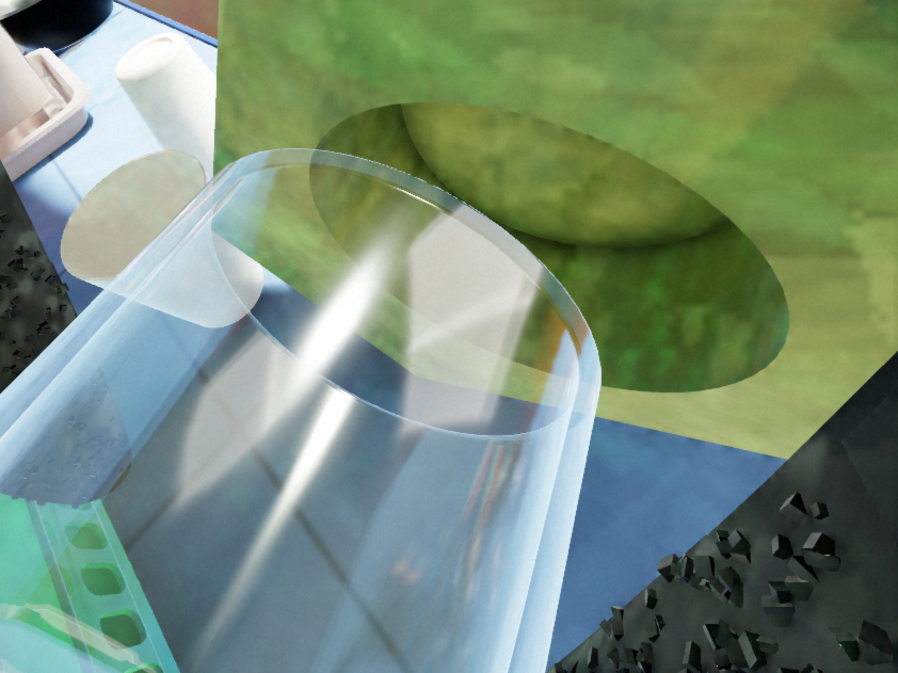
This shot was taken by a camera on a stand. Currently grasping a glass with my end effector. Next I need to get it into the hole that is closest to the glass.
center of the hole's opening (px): (482, 278)
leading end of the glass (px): (366, 327)
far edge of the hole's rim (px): (441, 327)
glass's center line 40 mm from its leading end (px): (227, 570)
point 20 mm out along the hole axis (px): (433, 375)
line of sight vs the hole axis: 64°
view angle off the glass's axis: 62°
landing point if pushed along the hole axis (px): (412, 251)
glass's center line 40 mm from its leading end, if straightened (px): (233, 549)
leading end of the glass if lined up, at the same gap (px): (438, 364)

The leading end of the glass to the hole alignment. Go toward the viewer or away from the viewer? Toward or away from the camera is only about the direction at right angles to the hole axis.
toward

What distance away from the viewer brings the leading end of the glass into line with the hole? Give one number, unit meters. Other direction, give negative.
-0.0040

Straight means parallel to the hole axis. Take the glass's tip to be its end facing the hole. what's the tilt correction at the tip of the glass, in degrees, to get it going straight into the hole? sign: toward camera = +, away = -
+16°

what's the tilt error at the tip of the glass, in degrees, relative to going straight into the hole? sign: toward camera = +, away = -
-16°

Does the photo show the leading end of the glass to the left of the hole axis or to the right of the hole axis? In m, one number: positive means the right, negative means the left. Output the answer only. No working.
-0.0140

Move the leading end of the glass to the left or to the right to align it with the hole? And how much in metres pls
right, 0.0140 m
